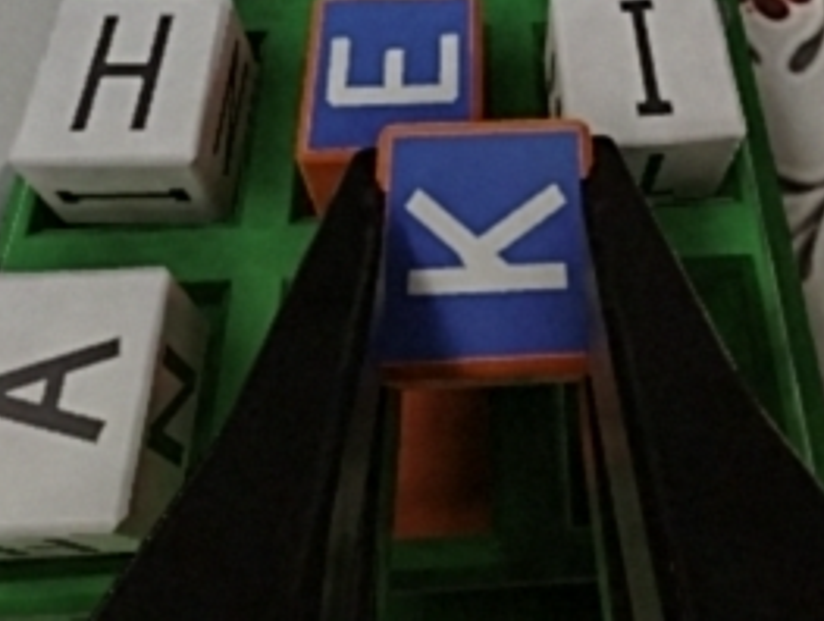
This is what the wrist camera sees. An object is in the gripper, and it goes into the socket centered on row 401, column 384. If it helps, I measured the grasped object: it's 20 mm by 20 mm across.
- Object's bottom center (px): (486, 270)
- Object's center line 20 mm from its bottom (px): (486, 238)
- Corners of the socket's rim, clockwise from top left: (284, 279), (495, 269), (501, 542), (252, 559)
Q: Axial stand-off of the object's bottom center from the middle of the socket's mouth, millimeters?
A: Can't tell exactly from nearly end-on: probably 1 to 14 mm. A look from the side would settle it.
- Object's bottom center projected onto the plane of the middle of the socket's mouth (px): (486, 293)
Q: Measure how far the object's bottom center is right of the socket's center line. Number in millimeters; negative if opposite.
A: 10.2
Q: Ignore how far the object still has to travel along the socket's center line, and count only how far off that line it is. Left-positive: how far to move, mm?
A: 10.2 mm
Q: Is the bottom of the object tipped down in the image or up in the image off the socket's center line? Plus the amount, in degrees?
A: Up, 7°
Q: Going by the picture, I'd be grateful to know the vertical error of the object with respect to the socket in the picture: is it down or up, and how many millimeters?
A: Up, 10.0 mm
